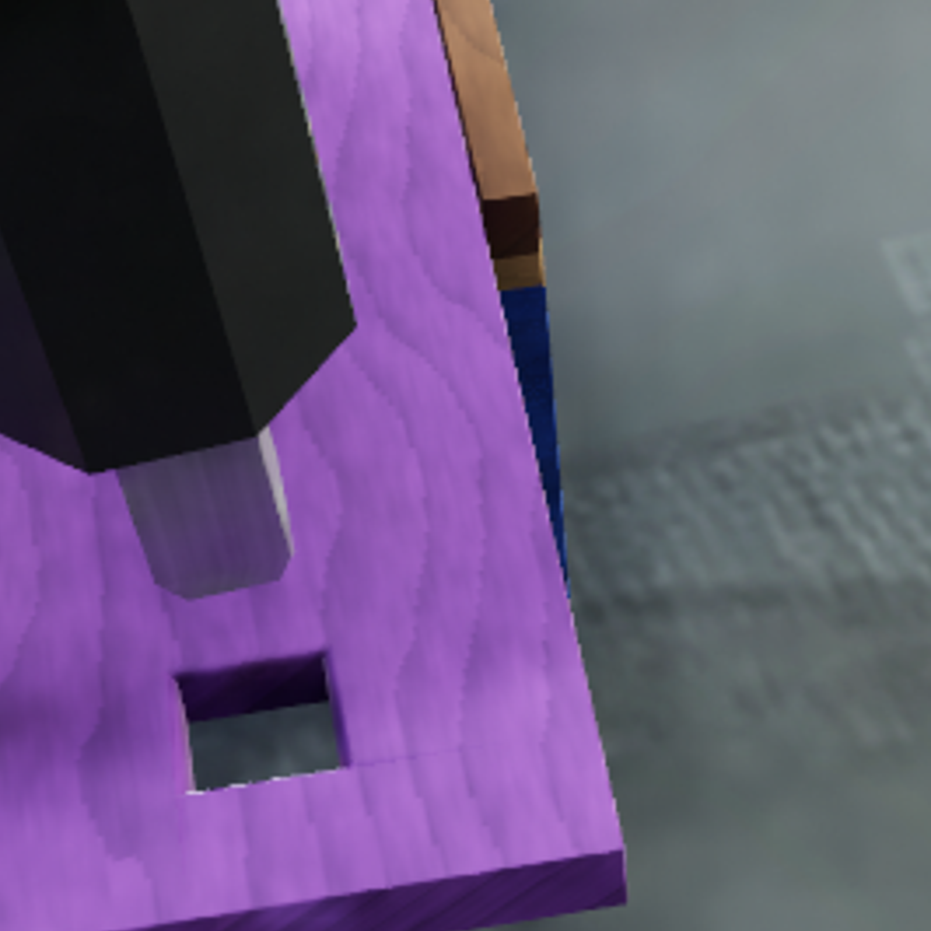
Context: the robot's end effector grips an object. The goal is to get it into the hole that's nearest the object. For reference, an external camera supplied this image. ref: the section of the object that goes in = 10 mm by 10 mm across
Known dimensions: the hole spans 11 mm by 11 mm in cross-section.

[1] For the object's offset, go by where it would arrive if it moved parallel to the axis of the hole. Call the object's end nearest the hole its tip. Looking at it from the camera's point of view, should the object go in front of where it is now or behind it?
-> front

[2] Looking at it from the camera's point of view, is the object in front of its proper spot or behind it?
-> behind

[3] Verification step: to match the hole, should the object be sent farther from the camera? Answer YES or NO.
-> NO

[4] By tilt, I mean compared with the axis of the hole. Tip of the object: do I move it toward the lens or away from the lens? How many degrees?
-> Toward the lens, 3°

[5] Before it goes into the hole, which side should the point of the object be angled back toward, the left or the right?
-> It should be angled back toward the left.

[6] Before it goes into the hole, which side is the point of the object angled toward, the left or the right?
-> It's angled toward the right.
